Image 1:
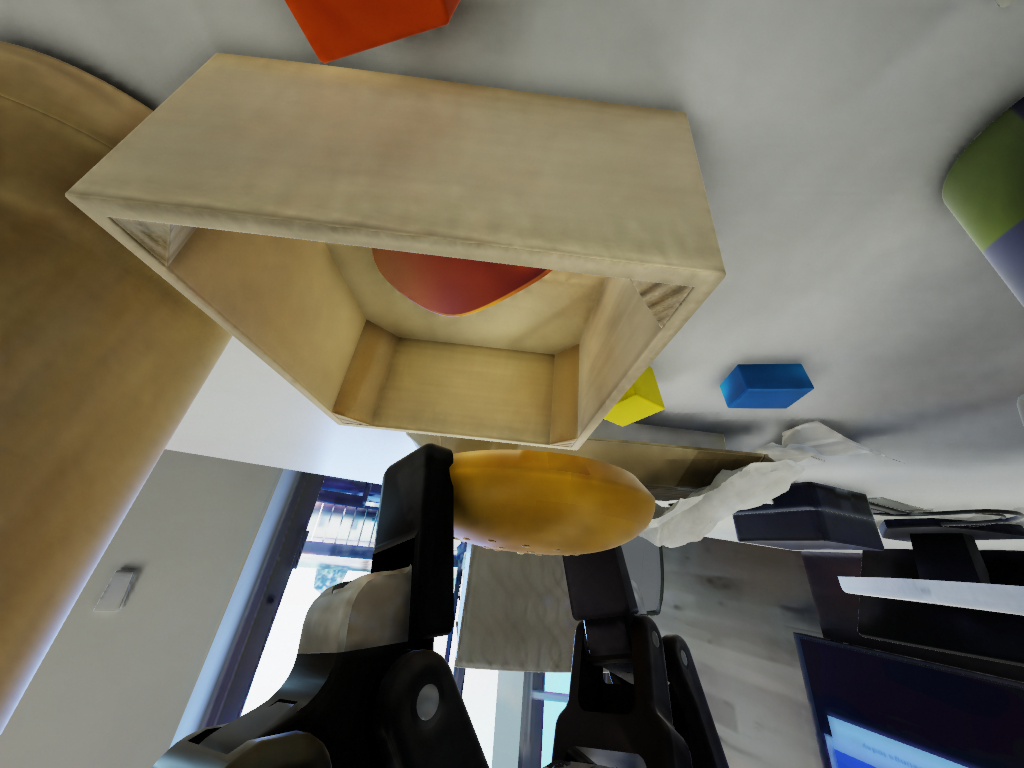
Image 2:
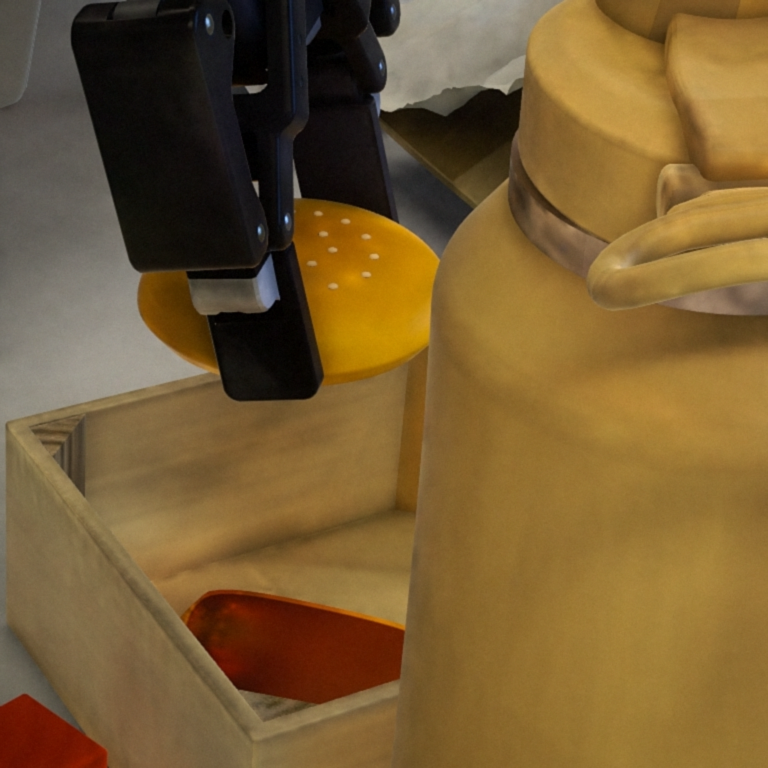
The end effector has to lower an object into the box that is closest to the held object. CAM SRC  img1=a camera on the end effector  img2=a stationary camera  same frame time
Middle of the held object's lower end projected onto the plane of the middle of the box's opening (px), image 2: (288, 429)

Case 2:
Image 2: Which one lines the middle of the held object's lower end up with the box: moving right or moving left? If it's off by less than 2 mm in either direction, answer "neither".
Right

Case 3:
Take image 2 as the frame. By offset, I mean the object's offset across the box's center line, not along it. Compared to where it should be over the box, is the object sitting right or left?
left

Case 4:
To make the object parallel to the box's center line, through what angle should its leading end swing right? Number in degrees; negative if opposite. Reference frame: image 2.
-1
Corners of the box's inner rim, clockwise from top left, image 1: (106, 216), (701, 285), (570, 447), (341, 422)

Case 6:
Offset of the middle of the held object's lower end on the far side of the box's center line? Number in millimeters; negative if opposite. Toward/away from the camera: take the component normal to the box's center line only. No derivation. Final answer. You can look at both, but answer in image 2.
26.7
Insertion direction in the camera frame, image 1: [0.09, -0.89, 0.45]
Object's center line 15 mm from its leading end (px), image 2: (296, 259)
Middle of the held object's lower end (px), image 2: (294, 315)
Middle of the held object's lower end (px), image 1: (529, 480)
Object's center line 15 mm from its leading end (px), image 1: (526, 531)
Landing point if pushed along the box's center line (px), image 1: (535, 388)
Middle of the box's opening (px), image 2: (372, 497)
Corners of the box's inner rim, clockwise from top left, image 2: (25, 425), (460, 319), (739, 573), (261, 722)
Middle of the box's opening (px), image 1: (443, 383)

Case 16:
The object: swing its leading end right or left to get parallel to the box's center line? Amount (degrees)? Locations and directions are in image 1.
1 deg right
